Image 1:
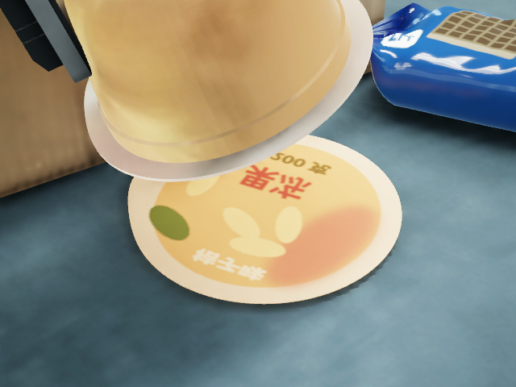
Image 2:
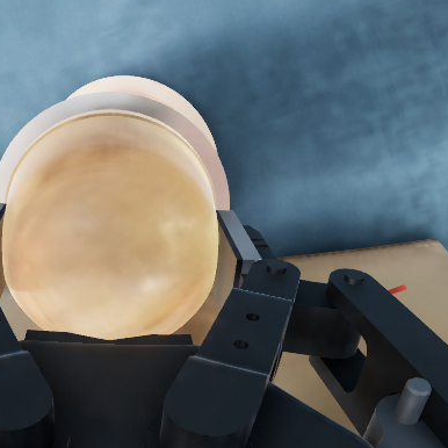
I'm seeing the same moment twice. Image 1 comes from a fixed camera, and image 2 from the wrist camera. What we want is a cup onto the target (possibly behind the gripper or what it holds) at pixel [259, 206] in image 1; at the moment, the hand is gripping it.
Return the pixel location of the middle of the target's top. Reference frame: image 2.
[130, 172]
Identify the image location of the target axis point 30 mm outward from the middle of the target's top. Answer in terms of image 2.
[109, 192]
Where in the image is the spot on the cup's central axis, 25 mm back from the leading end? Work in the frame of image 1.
[186, 3]
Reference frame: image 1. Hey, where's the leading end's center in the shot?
[219, 71]
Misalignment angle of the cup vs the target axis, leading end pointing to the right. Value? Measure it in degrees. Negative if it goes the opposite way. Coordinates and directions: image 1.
+18
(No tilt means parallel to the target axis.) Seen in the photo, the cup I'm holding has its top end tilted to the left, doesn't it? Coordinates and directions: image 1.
Yes
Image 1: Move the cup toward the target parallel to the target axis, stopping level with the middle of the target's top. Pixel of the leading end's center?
[227, 213]
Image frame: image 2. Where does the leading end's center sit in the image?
[115, 216]
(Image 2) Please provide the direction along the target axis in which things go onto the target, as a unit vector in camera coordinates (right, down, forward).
[0.31, -0.24, 0.92]
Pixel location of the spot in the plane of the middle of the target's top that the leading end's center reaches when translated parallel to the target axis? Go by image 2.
[152, 175]
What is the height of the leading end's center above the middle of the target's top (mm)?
53.5 mm
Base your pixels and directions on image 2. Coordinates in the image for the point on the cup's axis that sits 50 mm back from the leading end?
[116, 285]
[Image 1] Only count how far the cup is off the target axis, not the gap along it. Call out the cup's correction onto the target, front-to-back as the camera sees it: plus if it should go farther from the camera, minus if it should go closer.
+2.5 mm
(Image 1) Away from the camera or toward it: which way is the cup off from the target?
toward
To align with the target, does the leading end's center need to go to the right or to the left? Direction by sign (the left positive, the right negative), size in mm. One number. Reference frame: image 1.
-10.5
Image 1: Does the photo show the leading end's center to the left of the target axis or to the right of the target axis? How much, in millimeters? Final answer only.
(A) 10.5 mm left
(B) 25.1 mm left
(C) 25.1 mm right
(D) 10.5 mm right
A
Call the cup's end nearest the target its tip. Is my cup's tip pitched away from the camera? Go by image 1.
Yes.
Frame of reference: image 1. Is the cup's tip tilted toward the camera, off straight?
No.
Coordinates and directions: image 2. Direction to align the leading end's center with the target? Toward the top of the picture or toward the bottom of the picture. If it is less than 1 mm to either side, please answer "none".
none
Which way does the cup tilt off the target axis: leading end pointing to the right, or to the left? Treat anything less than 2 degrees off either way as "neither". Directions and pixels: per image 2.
Left
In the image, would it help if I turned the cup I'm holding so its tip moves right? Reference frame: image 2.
Yes
